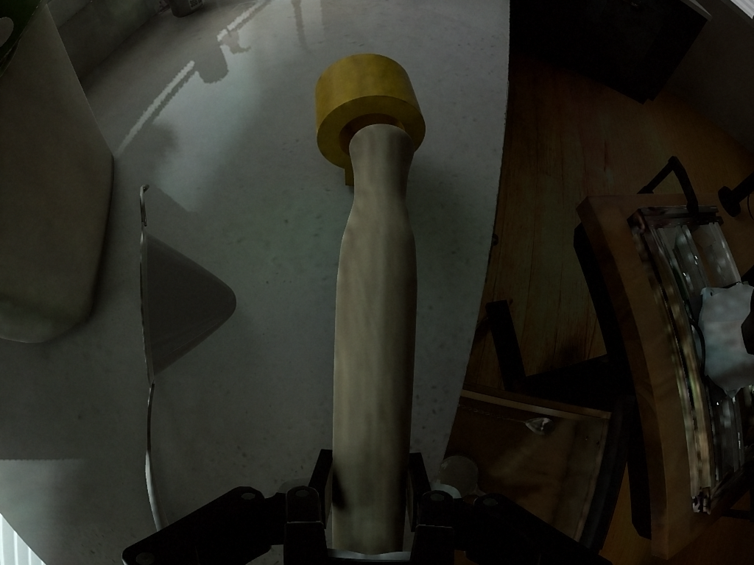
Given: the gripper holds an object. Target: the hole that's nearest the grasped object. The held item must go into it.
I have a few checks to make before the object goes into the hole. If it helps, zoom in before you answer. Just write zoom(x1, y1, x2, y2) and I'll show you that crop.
zoom(180, 0, 560, 380)
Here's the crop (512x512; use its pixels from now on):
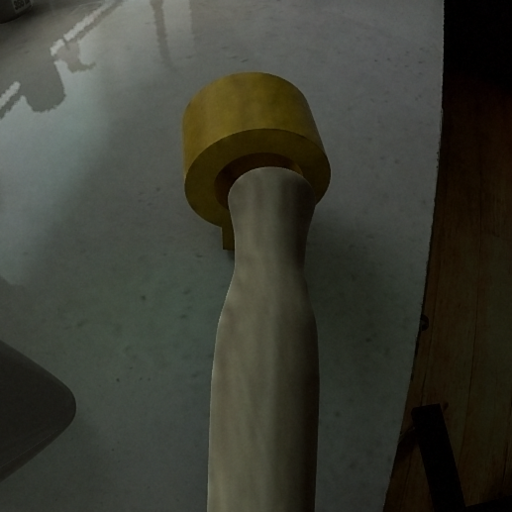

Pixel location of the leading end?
[272, 190]

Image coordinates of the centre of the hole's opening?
[258, 185]

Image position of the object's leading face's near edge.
[267, 164]

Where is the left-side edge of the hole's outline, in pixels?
[214, 195]

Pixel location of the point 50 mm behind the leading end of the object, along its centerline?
[268, 289]

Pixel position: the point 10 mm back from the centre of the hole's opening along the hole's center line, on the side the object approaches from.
[261, 200]

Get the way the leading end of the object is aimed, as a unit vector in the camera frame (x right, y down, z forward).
[0.03, -0.96, 0.28]

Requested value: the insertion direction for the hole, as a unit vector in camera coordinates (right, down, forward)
[-0.14, -0.93, 0.35]

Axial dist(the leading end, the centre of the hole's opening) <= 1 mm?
no

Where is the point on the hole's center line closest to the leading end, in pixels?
[262, 206]

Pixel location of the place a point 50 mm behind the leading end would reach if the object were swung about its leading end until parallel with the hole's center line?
[291, 283]

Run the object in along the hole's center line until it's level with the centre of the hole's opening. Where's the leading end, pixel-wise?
[267, 170]

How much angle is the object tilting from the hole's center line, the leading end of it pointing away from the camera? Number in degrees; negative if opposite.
-3

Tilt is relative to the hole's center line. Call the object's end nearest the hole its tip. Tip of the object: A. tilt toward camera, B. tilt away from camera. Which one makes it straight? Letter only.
B

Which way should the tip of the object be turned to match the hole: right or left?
Left

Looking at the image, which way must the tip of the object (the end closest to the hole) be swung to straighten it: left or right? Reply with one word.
left

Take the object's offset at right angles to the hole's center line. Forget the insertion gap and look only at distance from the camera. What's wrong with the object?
Too close to the camera.

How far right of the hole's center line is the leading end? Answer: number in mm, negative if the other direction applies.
5.6

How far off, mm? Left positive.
-5.6 mm
